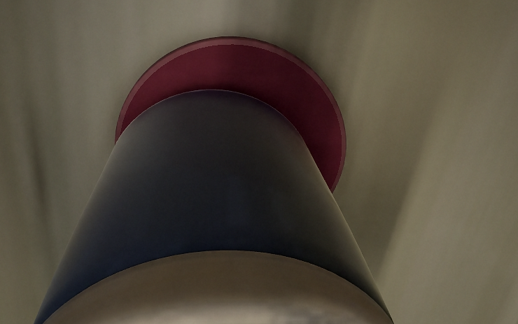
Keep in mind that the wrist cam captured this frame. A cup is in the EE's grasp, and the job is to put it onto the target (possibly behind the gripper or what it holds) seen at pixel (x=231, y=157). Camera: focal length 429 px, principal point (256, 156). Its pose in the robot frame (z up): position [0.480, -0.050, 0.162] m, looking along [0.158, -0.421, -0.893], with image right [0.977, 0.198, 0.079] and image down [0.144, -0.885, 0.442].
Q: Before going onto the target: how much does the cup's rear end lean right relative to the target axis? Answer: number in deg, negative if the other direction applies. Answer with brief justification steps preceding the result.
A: Leading end at (212, 190)
50 mm back along its center line: (214, 278)
If it were straight, that would be at (210, 280)
The difference has a component of 3.7 px right
At about 3.56 px/mm, that's 3.7 / 3.56 = 1.0 mm
Its rear end leans asin(1.0 / 50) = 1° that way, so its leading end points left
Answer: 1

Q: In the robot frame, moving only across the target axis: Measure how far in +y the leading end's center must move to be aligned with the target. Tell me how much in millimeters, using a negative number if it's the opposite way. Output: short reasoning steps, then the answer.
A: Move right ≈ 7.8 mm, along [0.98, 0.18, 0.00]
Move away from the camera ≈ -9.3 mm, along [0.18, -0.98, 0.00]
y: 7.8 × 0.18 + -9.3 × -0.98 = 10.5 mm
Answer: 10.5

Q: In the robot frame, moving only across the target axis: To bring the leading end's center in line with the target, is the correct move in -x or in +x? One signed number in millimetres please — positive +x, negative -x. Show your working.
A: Move right ≈ 7.8 mm, along [0.98, 0.18, 0.00]
Move away from the camera ≈ -9.3 mm, along [0.18, -0.98, 0.00]
x: 7.8 × 0.98 + -9.3 × 0.18 = 6.0 mm
Answer: 6.0

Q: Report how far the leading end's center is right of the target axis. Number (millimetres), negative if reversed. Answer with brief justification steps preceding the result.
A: Leading end at (212, 190), target at (231, 157)
Gap along the axis ≈ 9.2 mm
Pushed straight on, it lands at (212, 178)
Its miss has a component of 19.5 px left
Scale that way ≈ 2.49 px/mm
Offset = 19.5 / 2.49 = 7.8 mm
Answer: -7.8

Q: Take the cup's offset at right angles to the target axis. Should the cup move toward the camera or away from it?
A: toward

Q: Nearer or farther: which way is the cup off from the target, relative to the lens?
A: Farther

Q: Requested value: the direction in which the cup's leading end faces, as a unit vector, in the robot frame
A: [-0.02, -0.02, -1.00]

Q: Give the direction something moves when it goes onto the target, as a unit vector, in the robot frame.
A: [0.00, 0.00, -1.00]

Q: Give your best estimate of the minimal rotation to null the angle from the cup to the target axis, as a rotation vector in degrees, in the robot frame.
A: [1, -1, 0]

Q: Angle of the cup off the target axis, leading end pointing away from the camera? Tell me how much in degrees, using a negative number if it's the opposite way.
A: 1

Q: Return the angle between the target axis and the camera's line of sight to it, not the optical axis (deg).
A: 27

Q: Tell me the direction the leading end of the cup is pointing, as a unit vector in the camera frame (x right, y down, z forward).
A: [-0.10, -0.43, 0.90]
